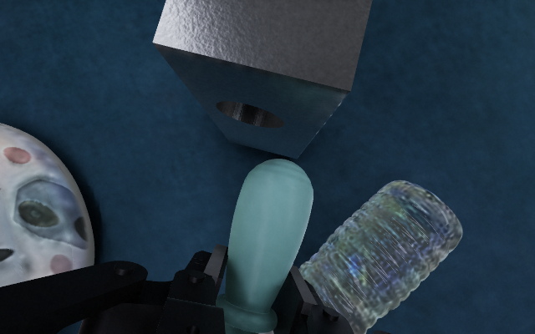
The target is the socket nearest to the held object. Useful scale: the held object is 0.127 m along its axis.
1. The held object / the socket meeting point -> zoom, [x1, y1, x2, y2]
[140, 14, 460, 334]
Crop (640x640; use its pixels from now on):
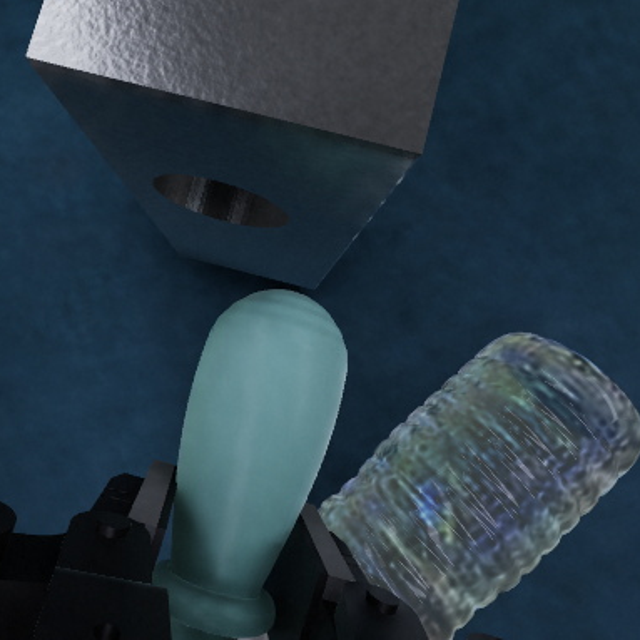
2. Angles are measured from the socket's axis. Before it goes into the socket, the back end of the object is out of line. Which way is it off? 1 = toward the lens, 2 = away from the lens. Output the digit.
1
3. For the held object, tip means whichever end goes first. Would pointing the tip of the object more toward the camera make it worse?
No
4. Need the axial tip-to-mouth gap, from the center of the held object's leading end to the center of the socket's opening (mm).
16.9
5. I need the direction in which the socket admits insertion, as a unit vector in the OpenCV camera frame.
[0.25, -0.96, 0.10]
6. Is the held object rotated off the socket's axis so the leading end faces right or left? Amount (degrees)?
1 deg right
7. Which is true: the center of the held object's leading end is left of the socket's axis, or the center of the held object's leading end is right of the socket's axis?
Right
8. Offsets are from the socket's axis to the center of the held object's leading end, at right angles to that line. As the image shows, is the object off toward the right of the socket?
Yes
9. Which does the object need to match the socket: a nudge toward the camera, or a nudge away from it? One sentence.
It needs a nudge away from the camera.
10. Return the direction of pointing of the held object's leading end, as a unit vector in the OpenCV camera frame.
[0.26, -0.93, 0.24]
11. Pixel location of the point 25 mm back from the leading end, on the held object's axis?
(265, 398)
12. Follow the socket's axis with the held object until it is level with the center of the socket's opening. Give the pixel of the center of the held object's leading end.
(311, 225)
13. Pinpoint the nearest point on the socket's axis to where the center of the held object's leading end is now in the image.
(202, 270)
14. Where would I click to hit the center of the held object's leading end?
(293, 293)
